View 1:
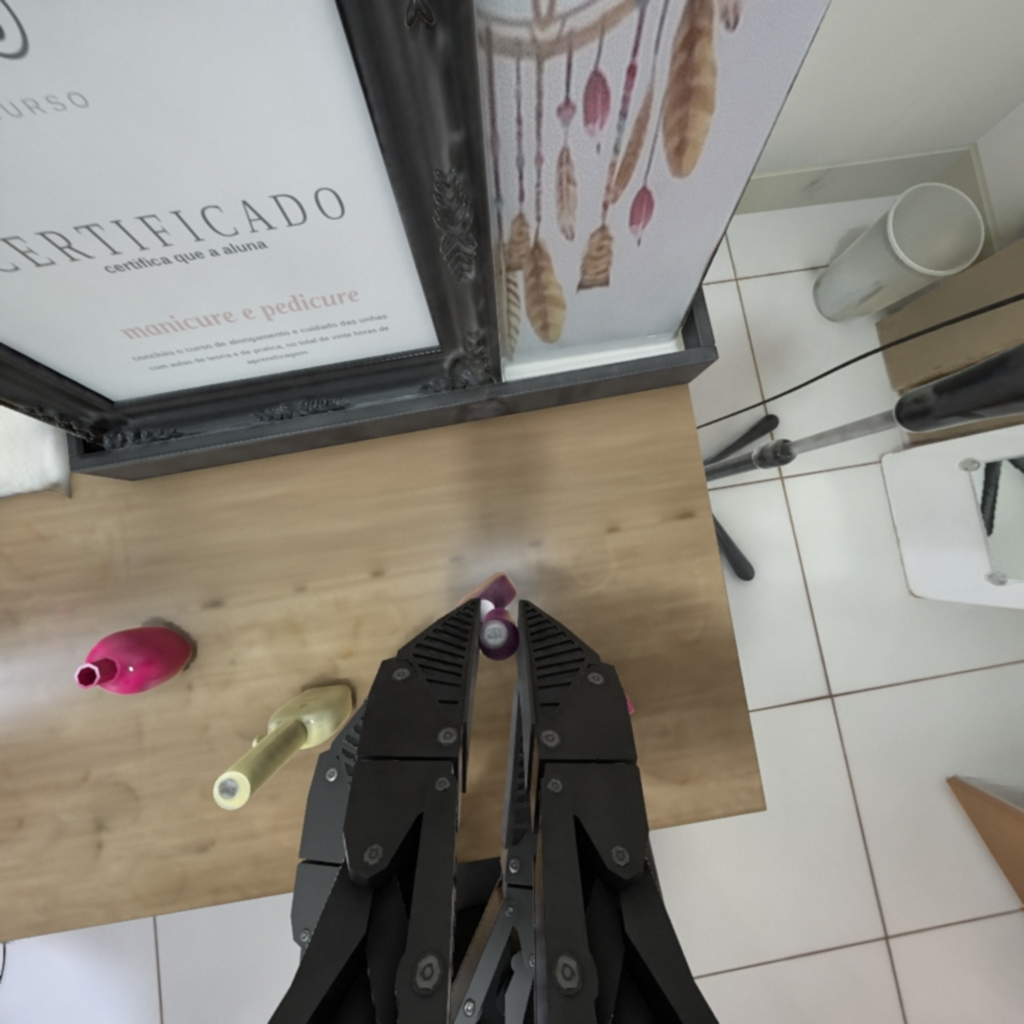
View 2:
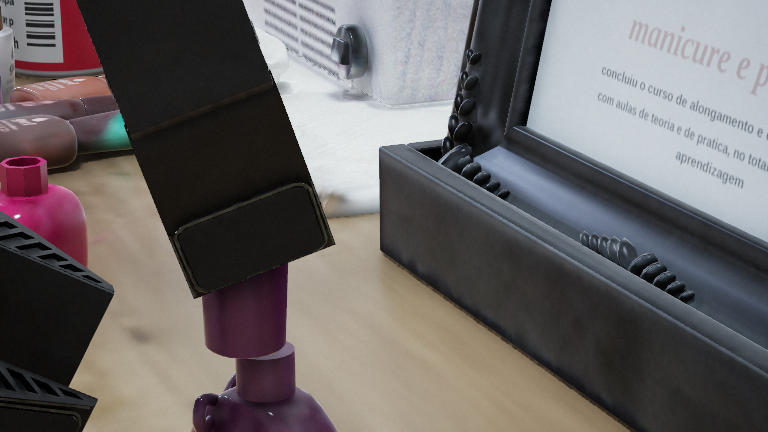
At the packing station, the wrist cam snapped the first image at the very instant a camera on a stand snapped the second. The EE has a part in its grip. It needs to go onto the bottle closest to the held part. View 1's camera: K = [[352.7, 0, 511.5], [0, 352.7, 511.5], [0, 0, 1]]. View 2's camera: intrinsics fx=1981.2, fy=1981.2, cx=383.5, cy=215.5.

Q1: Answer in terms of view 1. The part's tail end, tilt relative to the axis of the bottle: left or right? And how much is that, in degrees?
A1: right, 1 degree
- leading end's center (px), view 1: (498, 622)
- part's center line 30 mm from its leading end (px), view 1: (498, 639)
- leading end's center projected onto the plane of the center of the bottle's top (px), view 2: (246, 365)
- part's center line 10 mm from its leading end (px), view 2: (244, 294)
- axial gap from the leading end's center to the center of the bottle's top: 4.1 mm

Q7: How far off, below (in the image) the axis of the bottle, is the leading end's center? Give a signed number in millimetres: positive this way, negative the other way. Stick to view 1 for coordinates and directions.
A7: 4.8

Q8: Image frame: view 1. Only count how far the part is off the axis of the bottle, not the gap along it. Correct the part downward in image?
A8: No
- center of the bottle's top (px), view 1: (483, 611)
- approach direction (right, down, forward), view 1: [-0.02, 0.07, 1.00]
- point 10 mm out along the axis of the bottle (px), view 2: (263, 299)
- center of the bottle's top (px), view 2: (264, 349)
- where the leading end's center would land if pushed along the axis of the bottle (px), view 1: (498, 620)
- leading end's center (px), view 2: (245, 344)
